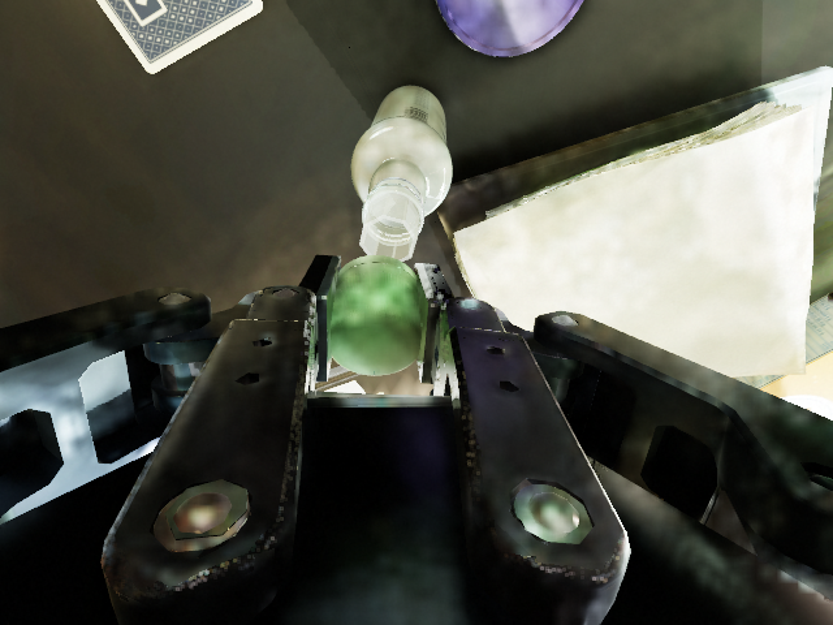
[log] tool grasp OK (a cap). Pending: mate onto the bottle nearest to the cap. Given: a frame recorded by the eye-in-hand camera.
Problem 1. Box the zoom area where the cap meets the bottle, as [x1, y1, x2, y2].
[260, 170, 460, 370]
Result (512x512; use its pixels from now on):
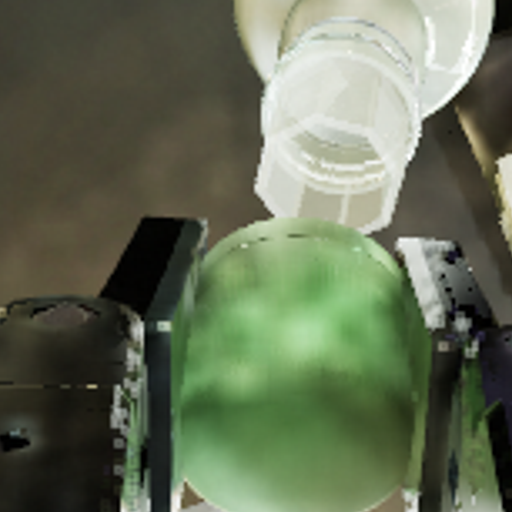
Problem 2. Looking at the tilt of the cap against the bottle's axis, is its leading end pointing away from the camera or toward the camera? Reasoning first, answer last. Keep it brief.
If it were straight, the cap would be seen about 36° from end-on
It's seen about 40° from end-on
Its tail end leans 40 - 36 = 4° away from the camera, so its leading end points toward the camera
Final answer: Toward
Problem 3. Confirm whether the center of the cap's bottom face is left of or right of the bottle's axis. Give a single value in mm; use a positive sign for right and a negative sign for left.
-0.5
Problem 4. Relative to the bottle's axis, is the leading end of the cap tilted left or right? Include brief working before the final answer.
Leading end at (300, 305)
20 mm back along its center line: (295, 433)
If it were straight, that would be at (277, 421)
The difference has a component of 19.9 px right
At about 10.0 px/mm, that's 19.9 / 10.0 = 2.0 mm
Its tail end leans asin(2.0 / 20) = 6° that way, so its leading end points left
Final answer: Left
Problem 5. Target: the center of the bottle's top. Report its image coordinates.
(328, 182)
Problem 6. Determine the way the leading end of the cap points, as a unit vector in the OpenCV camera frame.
[-0.04, -0.69, 0.72]
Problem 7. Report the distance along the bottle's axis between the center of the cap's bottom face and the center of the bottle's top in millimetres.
31.3 mm
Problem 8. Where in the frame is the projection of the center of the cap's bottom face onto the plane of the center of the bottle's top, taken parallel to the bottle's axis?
(327, 172)
